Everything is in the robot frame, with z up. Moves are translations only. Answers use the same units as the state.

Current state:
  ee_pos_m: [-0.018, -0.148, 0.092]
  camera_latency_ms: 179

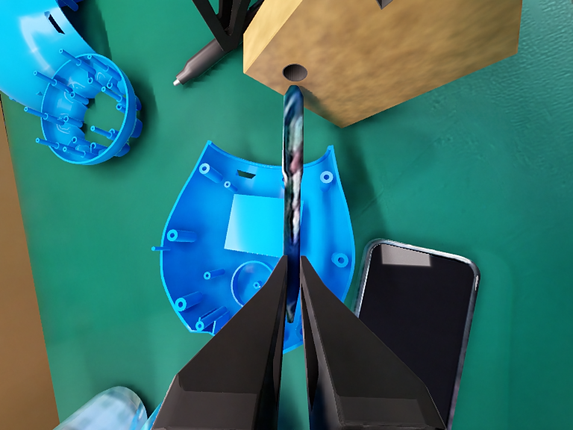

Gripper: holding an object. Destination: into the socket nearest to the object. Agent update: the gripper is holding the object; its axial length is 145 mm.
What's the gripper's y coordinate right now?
-0.148
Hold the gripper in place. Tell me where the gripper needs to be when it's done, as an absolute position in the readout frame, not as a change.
[-0.018, -0.148, 0.092]
